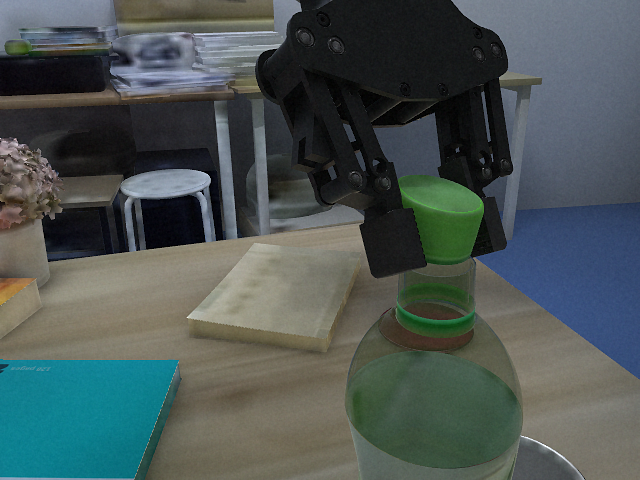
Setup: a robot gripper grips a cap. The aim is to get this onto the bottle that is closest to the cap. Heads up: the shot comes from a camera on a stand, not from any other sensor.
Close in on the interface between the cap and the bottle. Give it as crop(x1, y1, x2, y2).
crop(350, 160, 510, 320)
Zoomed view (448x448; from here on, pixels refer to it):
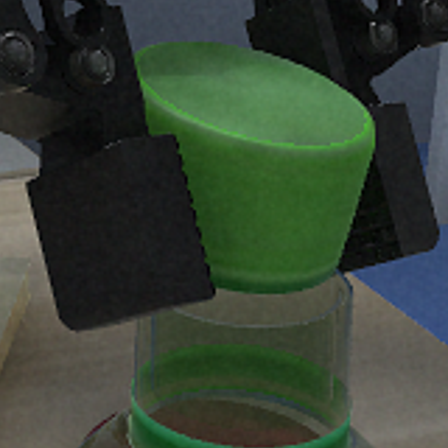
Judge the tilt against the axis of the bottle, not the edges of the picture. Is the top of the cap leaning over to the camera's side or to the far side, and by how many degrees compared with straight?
To the camera's side, 4 degrees.
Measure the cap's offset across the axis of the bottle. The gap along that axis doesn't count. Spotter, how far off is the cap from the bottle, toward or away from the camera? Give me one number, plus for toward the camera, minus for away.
-3.5 mm
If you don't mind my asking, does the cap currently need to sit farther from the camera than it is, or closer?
closer
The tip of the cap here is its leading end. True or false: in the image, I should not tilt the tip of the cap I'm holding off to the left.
True
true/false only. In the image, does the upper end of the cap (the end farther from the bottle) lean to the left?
false
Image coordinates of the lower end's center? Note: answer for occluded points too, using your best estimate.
(212, 225)
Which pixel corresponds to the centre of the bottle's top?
(244, 284)
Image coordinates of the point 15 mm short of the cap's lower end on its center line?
(248, 113)
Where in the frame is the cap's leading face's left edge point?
(88, 193)
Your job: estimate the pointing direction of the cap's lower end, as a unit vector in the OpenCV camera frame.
[-0.18, 0.86, 0.48]
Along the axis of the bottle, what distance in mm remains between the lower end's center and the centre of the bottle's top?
5.7 mm
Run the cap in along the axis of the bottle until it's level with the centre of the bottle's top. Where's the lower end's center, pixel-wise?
(209, 269)
